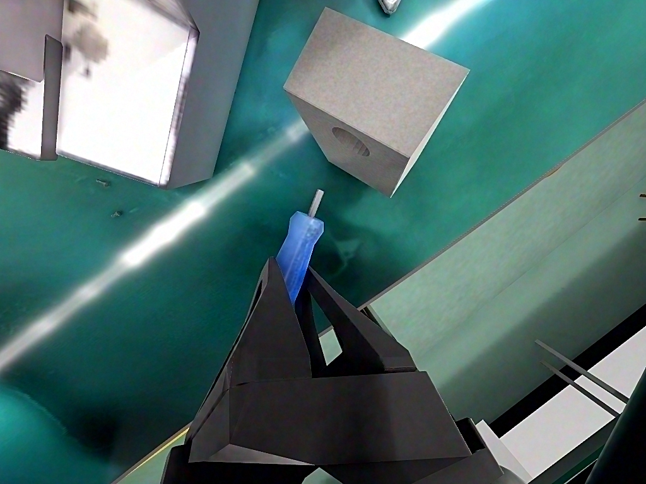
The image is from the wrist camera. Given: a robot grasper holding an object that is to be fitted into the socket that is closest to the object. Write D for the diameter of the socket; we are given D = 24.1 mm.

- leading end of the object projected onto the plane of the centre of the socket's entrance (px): (350, 142)
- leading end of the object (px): (320, 190)
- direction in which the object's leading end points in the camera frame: [0.38, -0.91, -0.18]
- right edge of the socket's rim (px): (369, 155)
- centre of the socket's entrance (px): (350, 142)
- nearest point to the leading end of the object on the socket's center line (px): (321, 190)
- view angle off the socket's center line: 74 degrees

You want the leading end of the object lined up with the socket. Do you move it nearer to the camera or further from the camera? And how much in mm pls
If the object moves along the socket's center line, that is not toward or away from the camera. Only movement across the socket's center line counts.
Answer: 0.6 mm nearer
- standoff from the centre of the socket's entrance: 29.6 mm
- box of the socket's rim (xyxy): [332, 127, 369, 156]
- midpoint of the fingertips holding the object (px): (286, 267)
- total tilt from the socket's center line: 10 degrees
